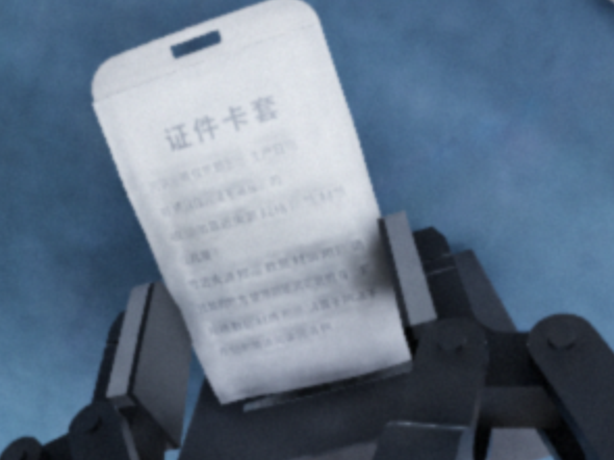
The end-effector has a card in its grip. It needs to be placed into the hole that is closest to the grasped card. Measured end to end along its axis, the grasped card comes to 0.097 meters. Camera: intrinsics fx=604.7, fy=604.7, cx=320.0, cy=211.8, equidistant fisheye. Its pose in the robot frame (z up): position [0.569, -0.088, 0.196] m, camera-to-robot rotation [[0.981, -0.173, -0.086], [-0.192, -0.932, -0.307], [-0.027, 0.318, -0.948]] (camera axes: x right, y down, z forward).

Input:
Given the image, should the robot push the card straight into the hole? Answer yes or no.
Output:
No. Move the card 10 mm to the right. Then guide it straight in.
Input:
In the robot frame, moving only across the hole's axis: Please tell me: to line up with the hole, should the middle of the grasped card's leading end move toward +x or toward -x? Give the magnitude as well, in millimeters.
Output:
+x, 10 mm
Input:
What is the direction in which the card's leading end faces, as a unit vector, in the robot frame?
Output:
[0.12, -0.99, 0.01]
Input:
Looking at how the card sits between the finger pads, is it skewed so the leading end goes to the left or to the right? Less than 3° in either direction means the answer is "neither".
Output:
neither
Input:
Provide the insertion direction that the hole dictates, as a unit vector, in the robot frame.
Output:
[0.13, -0.99, 0.00]
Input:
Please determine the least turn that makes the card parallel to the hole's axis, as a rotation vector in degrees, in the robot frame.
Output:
[1, 0, 1]
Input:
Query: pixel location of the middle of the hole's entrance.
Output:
x=357, y=378
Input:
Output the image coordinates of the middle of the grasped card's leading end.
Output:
x=318, y=383
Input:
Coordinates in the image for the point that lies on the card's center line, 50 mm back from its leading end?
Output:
x=254, y=214
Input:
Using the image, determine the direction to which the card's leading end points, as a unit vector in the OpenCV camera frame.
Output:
[0.31, 0.91, 0.28]
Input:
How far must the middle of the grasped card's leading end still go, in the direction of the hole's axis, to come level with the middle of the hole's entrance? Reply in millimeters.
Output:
3 mm
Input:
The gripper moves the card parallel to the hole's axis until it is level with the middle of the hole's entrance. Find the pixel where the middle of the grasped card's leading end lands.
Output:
x=321, y=391
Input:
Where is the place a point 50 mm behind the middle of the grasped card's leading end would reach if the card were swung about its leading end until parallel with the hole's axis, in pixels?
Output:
x=251, y=216
